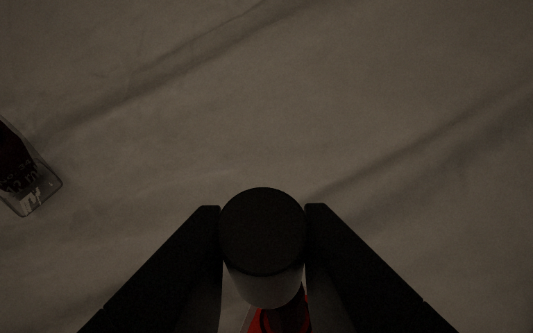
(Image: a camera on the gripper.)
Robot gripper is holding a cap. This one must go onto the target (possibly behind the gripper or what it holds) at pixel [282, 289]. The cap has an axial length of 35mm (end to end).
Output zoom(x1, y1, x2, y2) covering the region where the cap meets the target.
zoom(180, 123, 390, 333)
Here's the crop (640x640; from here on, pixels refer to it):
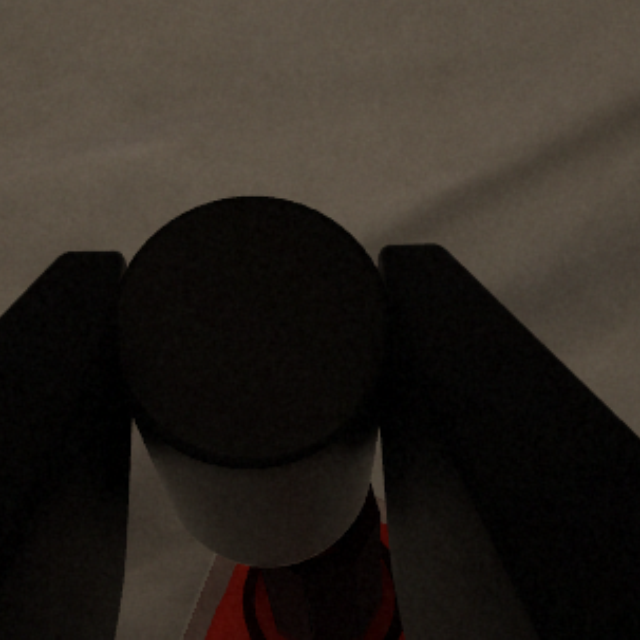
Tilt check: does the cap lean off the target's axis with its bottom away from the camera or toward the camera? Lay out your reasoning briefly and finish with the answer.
Bottom at (267, 460)
30 mm back along its center line: (253, 347)
If it were straight, that would be at (233, 294)
The difference has a component of 53.9 px toward the camera
At about 14.59 px/mm, that's 53.9 / 14.59 = 3.7 mm
Its top leans asin(3.7 / 30) = 7° that way, so its bottom points away from the camera
Final answer: away
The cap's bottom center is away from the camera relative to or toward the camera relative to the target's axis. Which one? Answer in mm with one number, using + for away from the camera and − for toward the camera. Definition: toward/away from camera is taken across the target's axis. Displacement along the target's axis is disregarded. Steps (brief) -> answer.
Bottom at (267, 460), target at (311, 507)
Gap along the axis ≈ 19.7 mm
Pushed straight on, it lands at (282, 534)
Its miss has a component of 21.3 px toward the camera
Scale that way ≈ 10.68 px/mm
Offset = 21.3 / 10.68 = 2.0 mm
Final answer: -2.0
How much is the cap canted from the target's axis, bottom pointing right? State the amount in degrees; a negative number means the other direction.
-1
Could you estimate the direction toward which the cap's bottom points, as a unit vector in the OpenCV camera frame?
[0.03, 0.44, 0.90]
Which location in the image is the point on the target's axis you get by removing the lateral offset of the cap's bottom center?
(300, 430)
